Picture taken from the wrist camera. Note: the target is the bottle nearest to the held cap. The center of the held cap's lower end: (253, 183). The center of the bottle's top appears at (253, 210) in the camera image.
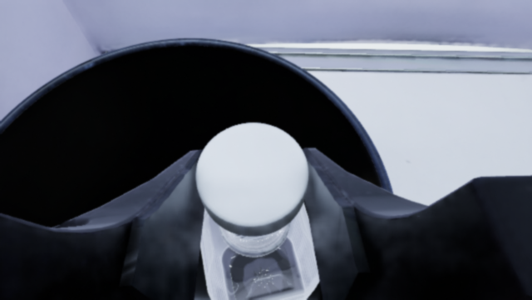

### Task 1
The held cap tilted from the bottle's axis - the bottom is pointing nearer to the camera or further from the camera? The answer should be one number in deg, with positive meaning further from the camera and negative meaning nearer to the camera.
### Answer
0
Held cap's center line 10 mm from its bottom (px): (252, 173)
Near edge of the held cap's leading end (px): (260, 236)
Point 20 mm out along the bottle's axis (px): (251, 196)

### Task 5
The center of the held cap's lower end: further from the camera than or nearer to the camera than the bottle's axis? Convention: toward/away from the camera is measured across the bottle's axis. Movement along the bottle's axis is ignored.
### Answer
Nearer

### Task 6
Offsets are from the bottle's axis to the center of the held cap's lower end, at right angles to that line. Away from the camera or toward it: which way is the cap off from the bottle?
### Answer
toward
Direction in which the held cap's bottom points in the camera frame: [0.01, 0.46, 0.89]

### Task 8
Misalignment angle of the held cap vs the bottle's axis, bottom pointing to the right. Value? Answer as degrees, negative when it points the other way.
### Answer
0
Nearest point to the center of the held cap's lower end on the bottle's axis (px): (245, 160)
